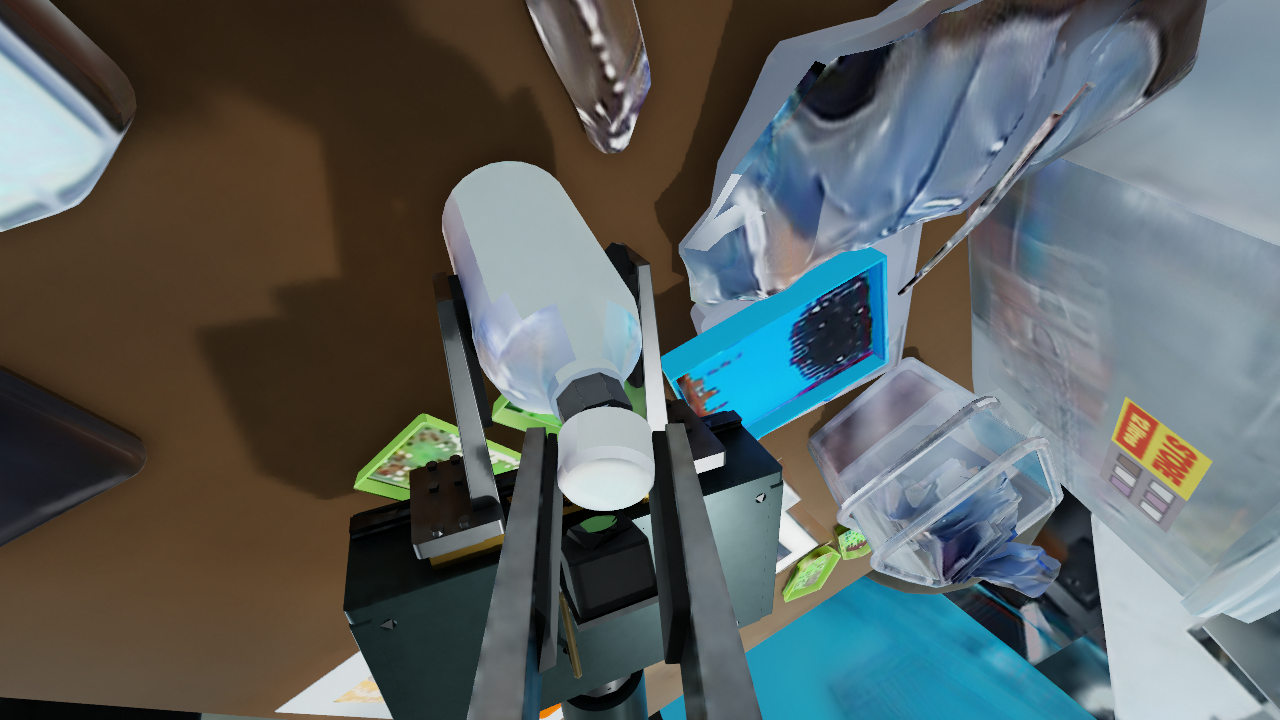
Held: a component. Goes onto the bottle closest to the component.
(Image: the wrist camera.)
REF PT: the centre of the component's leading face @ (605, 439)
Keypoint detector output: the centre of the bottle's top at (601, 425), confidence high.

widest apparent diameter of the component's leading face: 94 px
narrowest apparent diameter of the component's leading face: 61 px
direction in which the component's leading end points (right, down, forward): [-0.08, -0.67, 0.74]
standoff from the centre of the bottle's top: 3.4 mm
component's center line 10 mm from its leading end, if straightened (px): (620, 472)
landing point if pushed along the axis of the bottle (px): (601, 428)
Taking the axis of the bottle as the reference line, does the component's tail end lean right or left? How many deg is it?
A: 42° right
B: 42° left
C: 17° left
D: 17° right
C
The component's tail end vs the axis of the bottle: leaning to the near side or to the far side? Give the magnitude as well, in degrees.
6° to the near side
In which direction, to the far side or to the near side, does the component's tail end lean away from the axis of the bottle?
near side
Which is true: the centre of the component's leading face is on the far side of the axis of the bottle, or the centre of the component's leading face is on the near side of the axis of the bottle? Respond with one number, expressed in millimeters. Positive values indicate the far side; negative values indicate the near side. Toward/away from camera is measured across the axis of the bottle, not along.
1.1
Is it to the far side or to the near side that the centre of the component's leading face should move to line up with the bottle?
near side
